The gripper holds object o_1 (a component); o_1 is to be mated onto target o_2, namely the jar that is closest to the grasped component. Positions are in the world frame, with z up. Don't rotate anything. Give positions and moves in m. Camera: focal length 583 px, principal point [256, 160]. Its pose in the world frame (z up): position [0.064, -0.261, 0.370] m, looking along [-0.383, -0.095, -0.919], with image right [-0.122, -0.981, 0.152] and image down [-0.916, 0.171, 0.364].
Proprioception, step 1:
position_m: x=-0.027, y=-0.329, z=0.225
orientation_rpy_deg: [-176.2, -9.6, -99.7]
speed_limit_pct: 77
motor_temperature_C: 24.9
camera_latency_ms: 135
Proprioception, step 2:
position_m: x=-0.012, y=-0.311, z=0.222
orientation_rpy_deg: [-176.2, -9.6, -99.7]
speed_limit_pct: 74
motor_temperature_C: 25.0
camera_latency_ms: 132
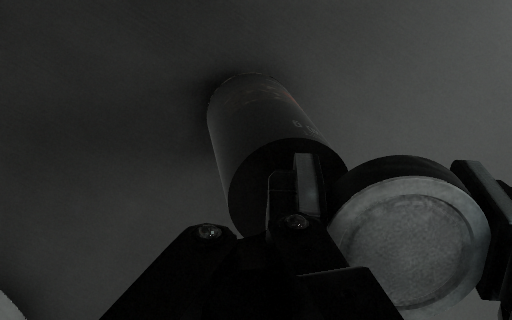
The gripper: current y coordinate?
-0.311 m

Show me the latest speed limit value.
74%

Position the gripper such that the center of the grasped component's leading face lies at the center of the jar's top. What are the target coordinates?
x=-0.018, y=-0.292, z=0.183
